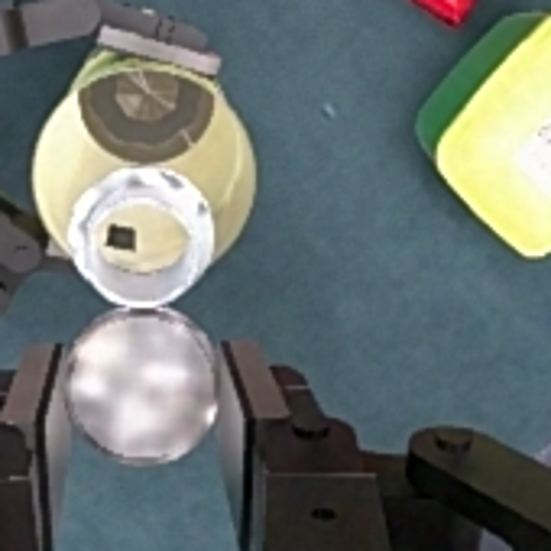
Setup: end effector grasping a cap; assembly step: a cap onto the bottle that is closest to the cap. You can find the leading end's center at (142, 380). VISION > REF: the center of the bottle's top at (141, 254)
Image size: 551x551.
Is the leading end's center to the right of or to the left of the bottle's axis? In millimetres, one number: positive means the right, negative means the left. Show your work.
Leading end at (142, 380), bottle at (141, 254)
Gap along the axis ≈ 32.2 mm
Pushed straight on, it lands at (142, 310)
Its miss has a component of 1.6 px to the right
Scale that way ≈ 4.72 px/mm
Offset = 1.6 / 4.72 = 0.3 mm
So: 0.3

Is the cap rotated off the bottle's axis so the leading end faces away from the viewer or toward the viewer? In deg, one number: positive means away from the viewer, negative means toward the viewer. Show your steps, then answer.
If it were straight, the cap would be seen about 28° from end-on
It's seen about 6° from end-on
Its tail end leans 28 - 6 = 22° toward the viewer, so its leading end points away from the viewer
So: 22

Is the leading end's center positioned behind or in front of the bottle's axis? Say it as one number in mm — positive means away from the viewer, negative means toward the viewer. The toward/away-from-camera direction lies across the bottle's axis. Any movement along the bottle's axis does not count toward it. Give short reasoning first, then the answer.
Leading end at (142, 380), bottle at (141, 254)
Gap along the axis ≈ 32.2 mm
Pushed straight on, it lands at (142, 310)
Its miss has a component of 55.7 px away from the viewer
Scale that way ≈ 4.38 px/mm
Offset = 55.7 / 4.38 = 12.7 mm
So: 12.7

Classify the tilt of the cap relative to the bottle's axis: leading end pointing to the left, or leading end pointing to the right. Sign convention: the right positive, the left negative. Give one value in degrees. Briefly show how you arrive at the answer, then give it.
Leading end at (142, 380)
10 mm back along its center line: (142, 386)
If it were straight, that would be at (142, 407)
The difference has a component of 0.0 px to the right
At about 5.83 px/mm, that's 0.0 / 5.83 = 0.0 mm
Its tail end leans asin(0.0 / 10) = 0° that way
So: 0

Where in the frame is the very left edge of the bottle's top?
(81, 254)

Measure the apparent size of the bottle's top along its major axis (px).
118 px

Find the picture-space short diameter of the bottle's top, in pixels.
111 px

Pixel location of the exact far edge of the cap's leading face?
(142, 455)

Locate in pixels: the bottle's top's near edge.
(141, 197)
